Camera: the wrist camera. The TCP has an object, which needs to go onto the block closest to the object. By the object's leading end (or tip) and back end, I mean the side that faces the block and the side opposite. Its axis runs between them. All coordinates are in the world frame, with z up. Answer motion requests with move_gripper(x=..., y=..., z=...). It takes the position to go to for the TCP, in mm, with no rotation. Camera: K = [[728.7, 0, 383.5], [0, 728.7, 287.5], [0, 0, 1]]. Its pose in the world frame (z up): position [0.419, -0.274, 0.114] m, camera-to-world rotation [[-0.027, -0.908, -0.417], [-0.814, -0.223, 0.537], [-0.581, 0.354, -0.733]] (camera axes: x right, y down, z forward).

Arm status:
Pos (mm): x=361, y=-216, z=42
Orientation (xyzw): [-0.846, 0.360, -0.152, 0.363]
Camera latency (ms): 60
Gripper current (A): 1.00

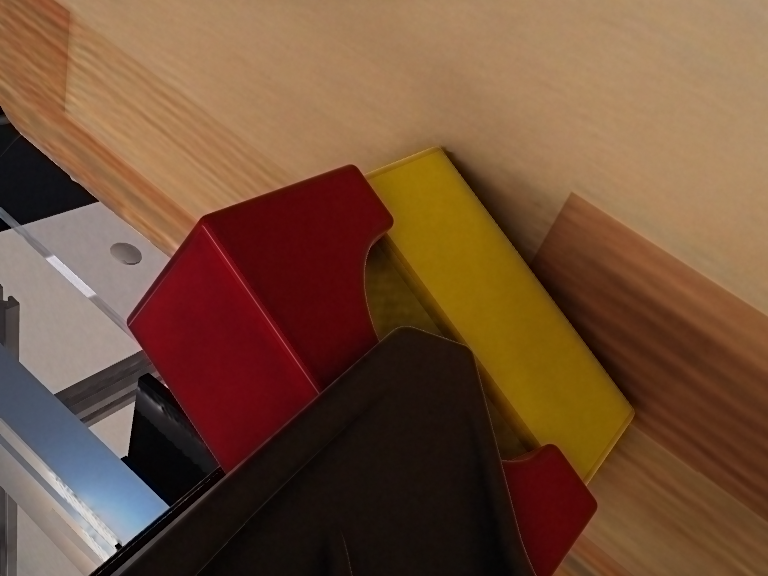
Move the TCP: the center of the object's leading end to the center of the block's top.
move_gripper(x=357, y=-212, z=40)
